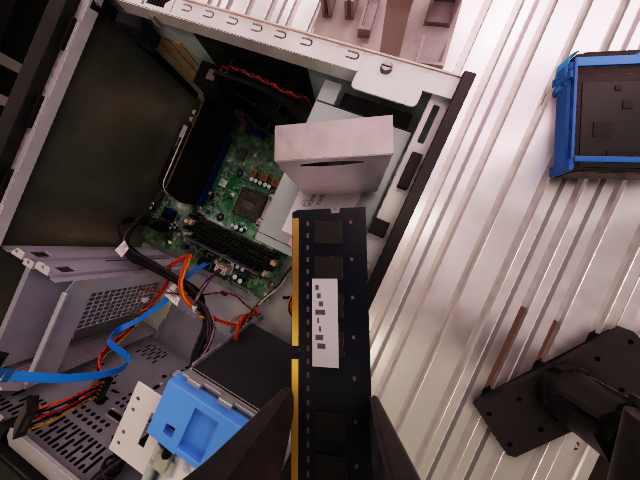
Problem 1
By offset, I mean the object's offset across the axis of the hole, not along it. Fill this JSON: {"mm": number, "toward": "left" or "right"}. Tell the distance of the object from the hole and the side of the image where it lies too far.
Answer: {"mm": 1.3, "toward": "left"}
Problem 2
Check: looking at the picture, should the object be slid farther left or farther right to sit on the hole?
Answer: Farther right
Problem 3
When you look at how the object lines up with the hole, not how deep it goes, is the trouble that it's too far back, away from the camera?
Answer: No
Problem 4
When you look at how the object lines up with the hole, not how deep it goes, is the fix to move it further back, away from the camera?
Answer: Yes
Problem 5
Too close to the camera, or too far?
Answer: Too close.
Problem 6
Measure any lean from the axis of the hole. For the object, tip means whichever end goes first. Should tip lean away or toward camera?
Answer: toward
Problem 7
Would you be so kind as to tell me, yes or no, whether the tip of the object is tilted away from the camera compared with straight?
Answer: Yes
